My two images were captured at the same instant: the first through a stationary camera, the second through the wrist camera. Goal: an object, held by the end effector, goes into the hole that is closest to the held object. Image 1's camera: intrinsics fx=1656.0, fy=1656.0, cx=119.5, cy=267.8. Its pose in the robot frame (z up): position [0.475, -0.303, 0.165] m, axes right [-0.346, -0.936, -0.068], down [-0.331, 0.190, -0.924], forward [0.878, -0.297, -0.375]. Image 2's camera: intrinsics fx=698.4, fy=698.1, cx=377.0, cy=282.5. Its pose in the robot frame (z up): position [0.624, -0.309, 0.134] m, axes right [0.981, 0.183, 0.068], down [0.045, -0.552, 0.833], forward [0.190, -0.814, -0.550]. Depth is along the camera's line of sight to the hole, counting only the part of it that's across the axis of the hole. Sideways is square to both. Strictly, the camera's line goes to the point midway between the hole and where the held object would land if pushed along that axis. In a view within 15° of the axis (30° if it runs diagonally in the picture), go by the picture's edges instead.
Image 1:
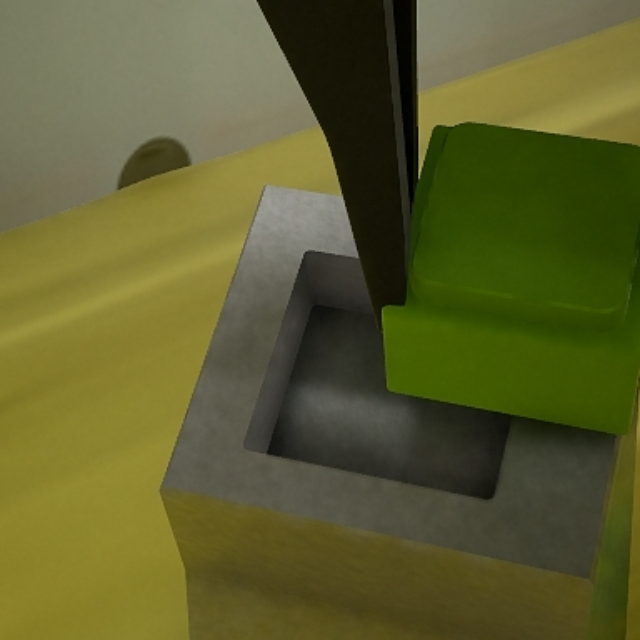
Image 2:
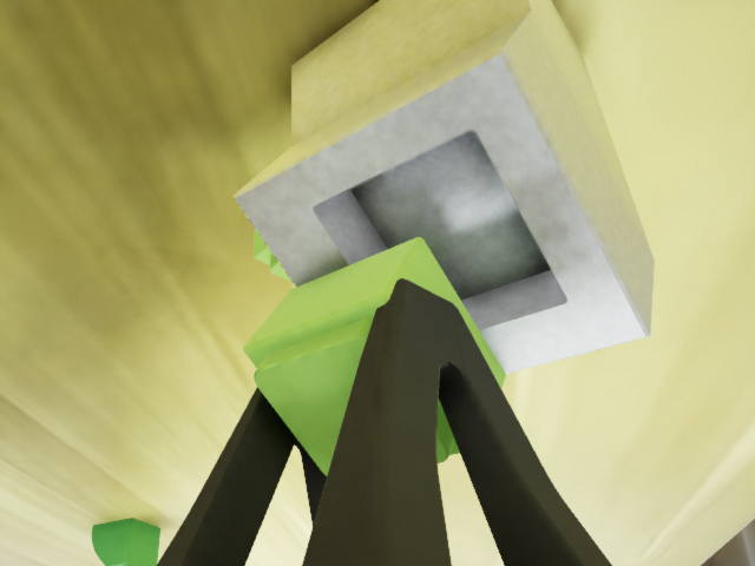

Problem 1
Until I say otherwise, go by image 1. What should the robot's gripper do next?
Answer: Shift the object 18 mm to the left and 8 mm nearer to the camera. Then push it straight in.
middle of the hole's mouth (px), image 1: [393, 367]
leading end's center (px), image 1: [526, 315]
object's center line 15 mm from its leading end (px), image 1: [530, 252]
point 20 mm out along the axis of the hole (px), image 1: [387, 285]
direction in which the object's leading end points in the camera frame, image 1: [0.17, 0.57, 0.80]
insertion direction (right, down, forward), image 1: [0.17, 0.57, 0.80]
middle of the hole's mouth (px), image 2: [435, 253]
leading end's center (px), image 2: [395, 332]
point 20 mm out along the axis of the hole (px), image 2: [399, 318]
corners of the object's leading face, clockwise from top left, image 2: [288, 290], [421, 234], [508, 376], [373, 411]
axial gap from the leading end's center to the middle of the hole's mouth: 1 mm
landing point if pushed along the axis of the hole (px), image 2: [396, 329]
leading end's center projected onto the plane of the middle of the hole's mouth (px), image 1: [526, 318]
